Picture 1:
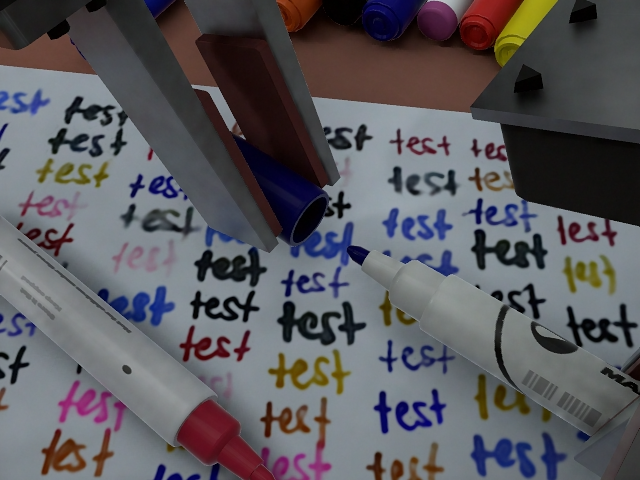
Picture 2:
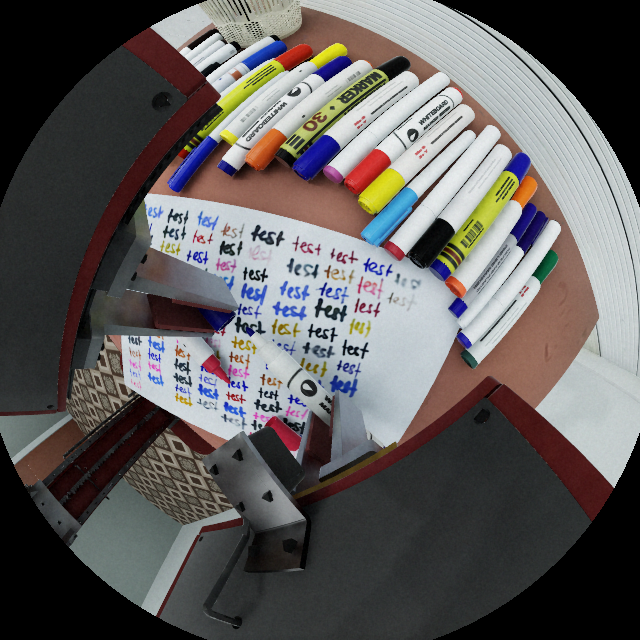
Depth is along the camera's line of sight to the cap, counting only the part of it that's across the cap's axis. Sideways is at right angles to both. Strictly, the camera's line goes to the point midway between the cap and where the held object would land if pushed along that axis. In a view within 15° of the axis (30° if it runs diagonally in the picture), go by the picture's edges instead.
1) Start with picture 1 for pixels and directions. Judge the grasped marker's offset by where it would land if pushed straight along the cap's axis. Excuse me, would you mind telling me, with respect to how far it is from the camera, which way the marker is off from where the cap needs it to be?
Too far from the camera
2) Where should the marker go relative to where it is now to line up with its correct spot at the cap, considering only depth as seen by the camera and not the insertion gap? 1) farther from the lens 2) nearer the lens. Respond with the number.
2
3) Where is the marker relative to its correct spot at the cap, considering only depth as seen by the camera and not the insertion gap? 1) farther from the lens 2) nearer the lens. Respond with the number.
1
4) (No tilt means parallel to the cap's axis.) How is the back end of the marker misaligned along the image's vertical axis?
Tilted up
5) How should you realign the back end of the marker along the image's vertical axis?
Tilt it down
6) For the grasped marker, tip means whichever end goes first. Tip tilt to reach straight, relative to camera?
2° toward the camera.
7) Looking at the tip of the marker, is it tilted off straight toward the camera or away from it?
Away
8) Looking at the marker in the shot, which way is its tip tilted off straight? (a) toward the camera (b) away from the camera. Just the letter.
b
